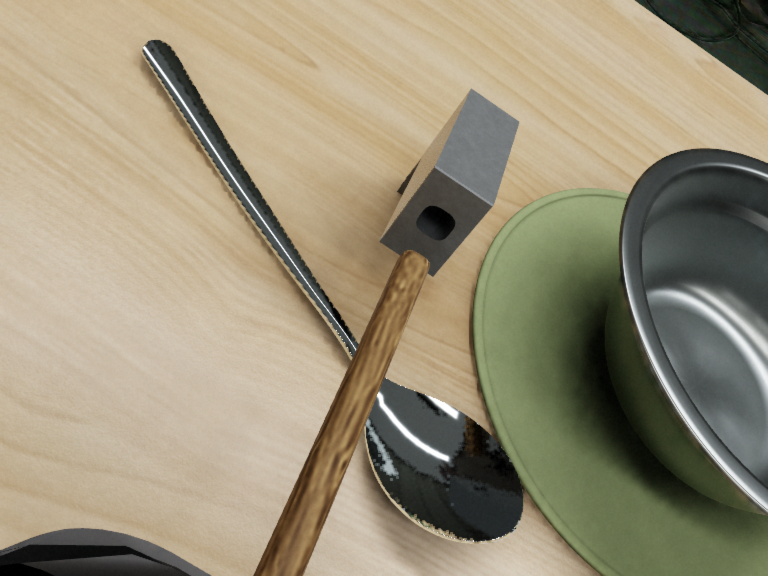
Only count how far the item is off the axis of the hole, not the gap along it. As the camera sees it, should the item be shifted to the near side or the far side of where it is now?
the far side
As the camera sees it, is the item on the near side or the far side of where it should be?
the near side
